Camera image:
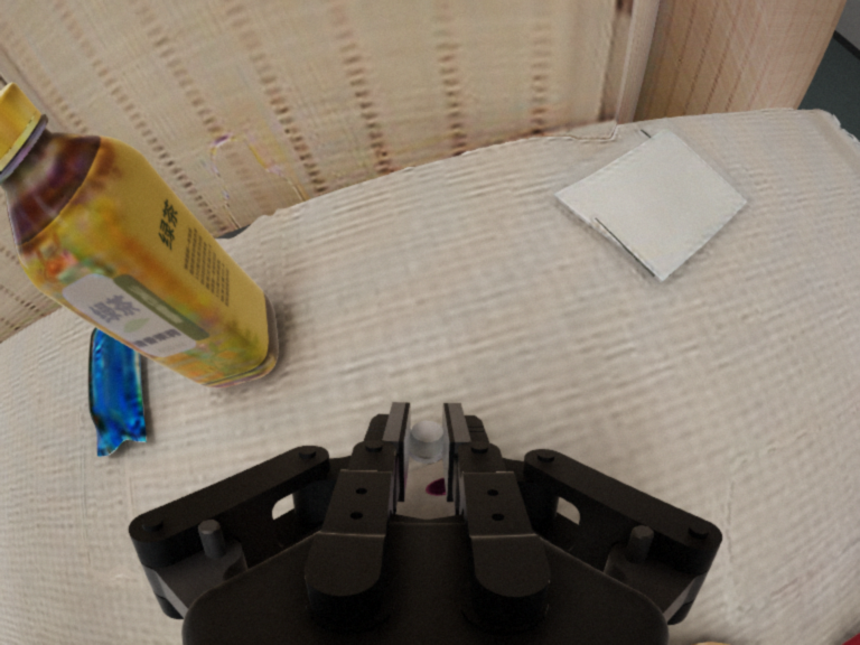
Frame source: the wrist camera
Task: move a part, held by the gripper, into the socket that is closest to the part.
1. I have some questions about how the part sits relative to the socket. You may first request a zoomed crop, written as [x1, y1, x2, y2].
[350, 420, 480, 550]
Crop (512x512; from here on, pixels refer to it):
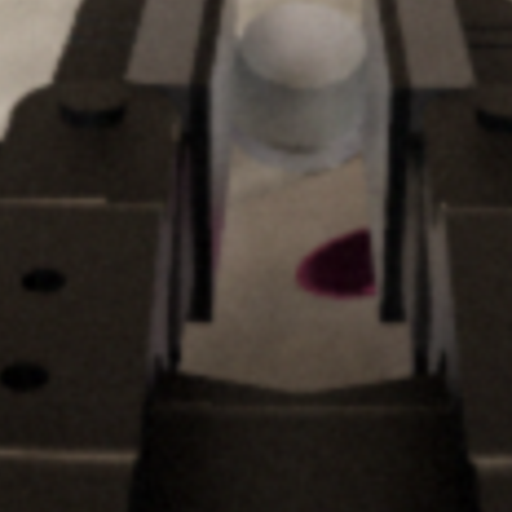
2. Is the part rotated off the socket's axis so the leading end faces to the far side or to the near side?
Far side
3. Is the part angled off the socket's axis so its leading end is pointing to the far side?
Yes
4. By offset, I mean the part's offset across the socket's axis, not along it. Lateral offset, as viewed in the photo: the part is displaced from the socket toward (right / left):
Left
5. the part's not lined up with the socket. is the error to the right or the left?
to the left
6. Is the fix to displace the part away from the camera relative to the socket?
Yes
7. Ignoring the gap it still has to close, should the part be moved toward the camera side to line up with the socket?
No
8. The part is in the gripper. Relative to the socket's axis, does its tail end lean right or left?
Right
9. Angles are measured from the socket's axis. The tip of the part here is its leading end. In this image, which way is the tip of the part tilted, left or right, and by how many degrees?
Left, 11 degrees
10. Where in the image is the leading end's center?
(299, 121)
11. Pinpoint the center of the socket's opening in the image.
(376, 258)
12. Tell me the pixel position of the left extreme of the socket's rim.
(304, 276)
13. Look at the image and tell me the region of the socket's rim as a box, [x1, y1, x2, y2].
[304, 225, 449, 294]
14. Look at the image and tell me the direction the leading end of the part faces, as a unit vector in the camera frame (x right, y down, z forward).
[-0.02, 0.88, 0.47]
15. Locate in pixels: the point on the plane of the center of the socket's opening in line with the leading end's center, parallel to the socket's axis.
(340, 276)
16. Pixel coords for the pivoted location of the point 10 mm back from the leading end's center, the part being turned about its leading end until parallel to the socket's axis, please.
(276, 27)
